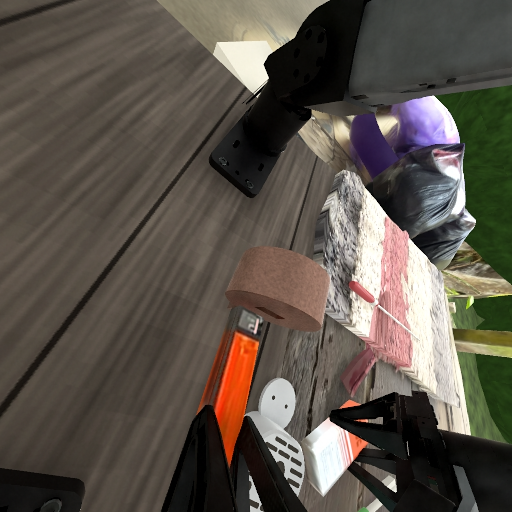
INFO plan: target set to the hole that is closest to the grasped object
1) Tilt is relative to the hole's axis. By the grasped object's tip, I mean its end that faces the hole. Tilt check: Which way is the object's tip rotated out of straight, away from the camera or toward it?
The tip is rotated 12° away from the camera.
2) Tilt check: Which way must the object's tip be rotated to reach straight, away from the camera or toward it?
The tip must be rotated 12° toward the camera.
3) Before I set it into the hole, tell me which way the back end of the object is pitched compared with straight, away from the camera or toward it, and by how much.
Toward the camera by 12°
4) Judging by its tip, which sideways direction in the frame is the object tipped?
Left
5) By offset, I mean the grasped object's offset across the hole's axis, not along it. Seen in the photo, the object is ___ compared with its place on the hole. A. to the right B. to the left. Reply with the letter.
B
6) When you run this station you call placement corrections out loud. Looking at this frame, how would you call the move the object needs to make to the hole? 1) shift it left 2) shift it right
2
